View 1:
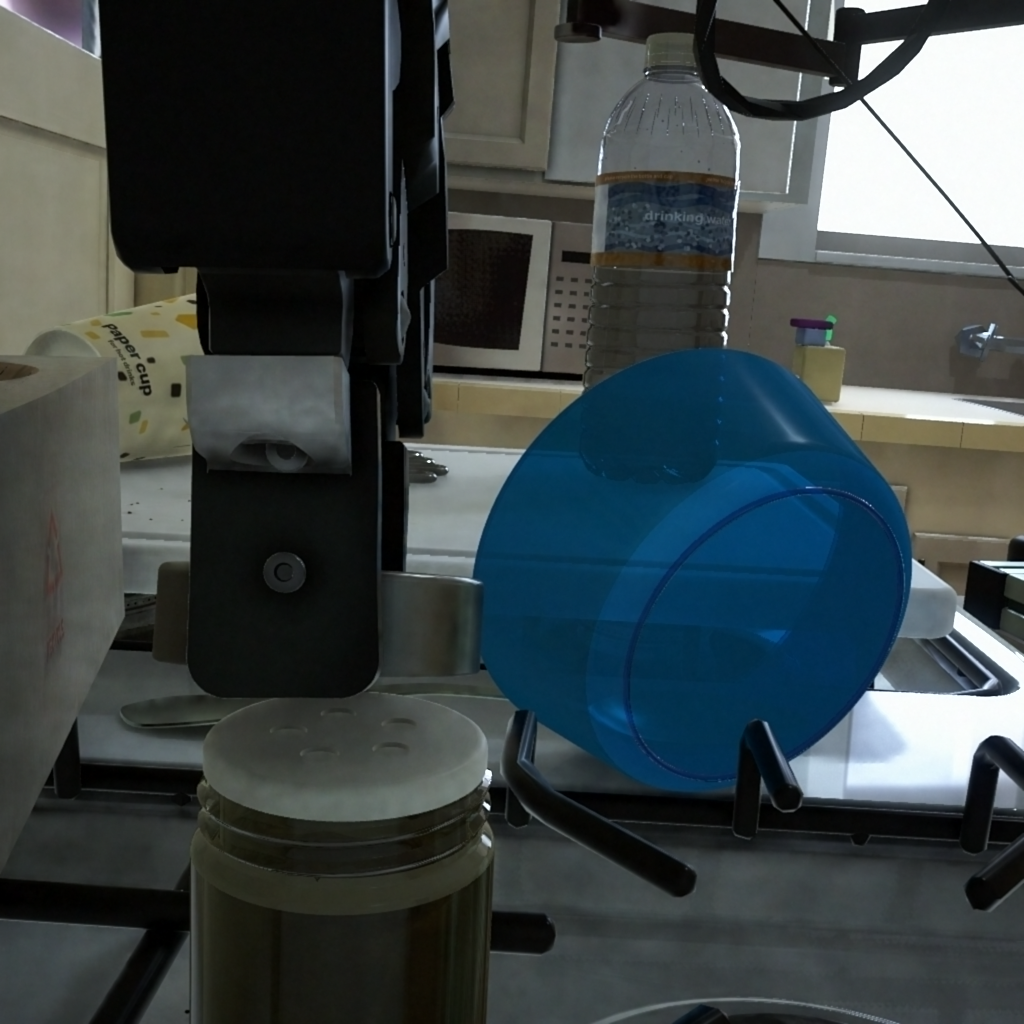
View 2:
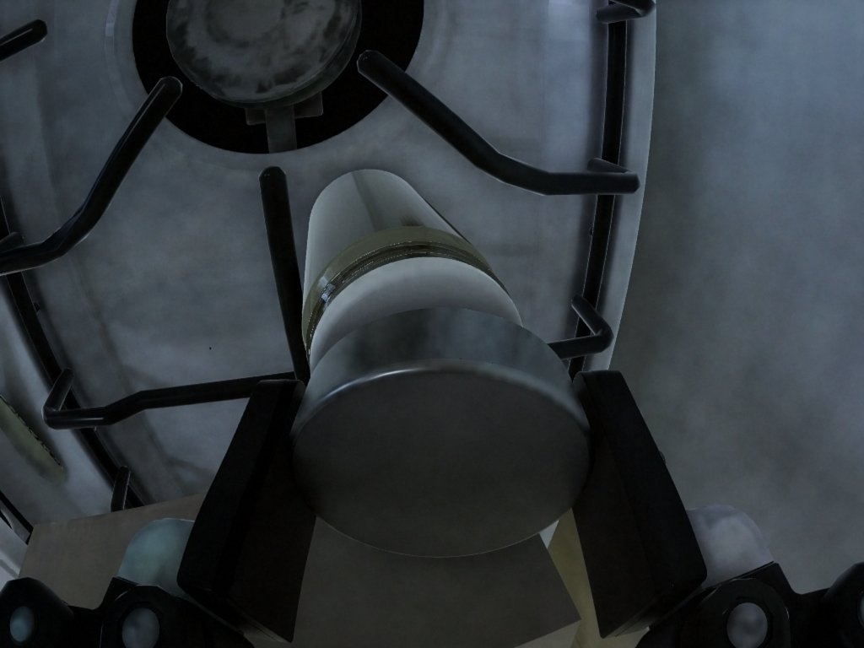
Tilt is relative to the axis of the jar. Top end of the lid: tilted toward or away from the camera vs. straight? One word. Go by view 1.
away
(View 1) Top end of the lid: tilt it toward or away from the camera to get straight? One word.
toward
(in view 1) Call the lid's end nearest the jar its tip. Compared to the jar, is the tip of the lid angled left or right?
Left.
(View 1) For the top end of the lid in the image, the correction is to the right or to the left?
left
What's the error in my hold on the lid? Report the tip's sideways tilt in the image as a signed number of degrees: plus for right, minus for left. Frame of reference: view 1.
-2°
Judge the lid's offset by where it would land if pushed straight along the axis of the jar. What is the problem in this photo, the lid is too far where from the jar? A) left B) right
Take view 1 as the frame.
A
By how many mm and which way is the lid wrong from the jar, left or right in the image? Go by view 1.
4.2 mm left
